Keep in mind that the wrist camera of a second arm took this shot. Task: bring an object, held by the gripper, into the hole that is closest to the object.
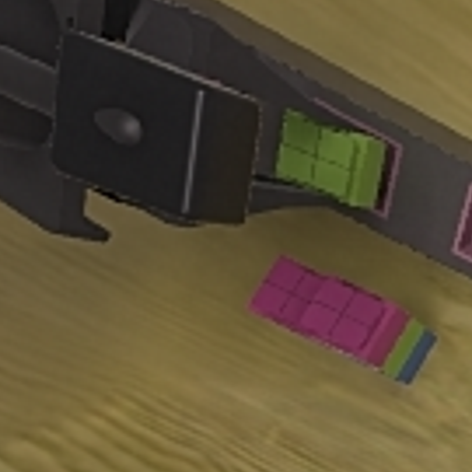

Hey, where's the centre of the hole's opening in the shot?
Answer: [351, 160]
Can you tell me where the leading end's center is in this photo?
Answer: [342, 161]
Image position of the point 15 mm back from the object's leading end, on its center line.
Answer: [326, 158]
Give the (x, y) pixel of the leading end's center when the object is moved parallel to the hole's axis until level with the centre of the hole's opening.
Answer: [351, 159]
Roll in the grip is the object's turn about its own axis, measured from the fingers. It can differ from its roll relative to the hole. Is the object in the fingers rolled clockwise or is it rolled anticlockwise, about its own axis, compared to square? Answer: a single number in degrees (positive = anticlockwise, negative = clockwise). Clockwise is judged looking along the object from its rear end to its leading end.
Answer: 0
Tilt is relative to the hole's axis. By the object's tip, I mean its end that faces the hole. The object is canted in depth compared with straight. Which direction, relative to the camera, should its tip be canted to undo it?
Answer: Toward the camera
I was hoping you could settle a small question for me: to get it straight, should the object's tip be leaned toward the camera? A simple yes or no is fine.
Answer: Yes
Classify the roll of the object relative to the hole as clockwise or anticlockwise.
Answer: anticlockwise
